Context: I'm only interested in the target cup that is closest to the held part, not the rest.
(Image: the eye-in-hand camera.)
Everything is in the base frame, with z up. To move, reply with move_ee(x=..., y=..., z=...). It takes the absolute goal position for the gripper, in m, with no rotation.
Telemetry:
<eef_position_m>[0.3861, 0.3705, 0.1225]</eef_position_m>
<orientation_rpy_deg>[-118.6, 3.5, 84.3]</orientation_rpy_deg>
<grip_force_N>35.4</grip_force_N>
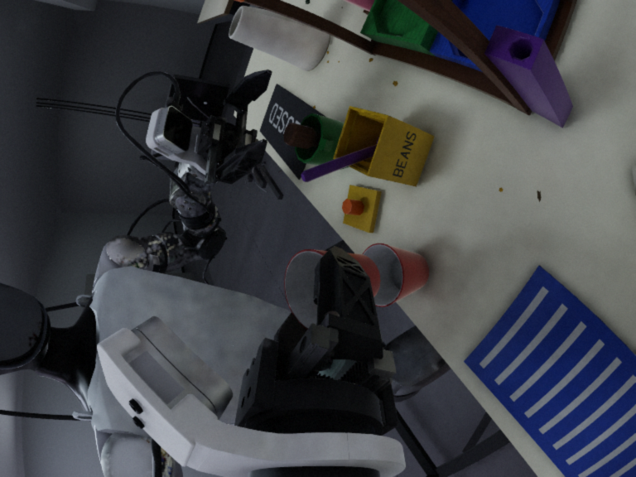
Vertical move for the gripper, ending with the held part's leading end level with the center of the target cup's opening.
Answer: move_ee(x=0.3861, y=0.3705, z=0.0894)

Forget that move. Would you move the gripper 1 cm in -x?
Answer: move_ee(x=0.3761, y=0.3705, z=0.1225)

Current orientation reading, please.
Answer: [-118.6, 3.5, 84.3]
